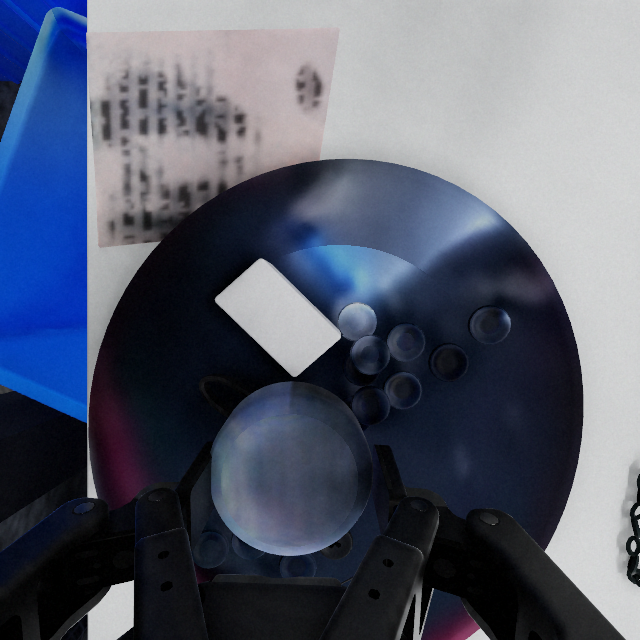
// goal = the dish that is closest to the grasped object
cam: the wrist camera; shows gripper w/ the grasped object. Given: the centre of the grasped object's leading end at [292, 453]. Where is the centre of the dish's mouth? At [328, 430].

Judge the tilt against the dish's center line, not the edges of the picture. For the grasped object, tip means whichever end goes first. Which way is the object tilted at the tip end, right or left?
Left
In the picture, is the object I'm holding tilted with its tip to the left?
Yes
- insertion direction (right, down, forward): [0.05, -0.04, 1.00]
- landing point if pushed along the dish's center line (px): [295, 442]
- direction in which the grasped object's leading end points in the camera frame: [0.00, -0.06, 1.00]
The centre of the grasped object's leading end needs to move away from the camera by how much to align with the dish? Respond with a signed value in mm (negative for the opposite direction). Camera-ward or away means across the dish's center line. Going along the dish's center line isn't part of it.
-9.2
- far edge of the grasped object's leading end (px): [278, 522]
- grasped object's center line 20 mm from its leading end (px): [288, 475]
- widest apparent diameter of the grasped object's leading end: 147 px
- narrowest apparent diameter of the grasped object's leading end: 141 px
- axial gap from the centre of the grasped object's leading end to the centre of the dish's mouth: 12.7 mm
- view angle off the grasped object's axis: 25 deg
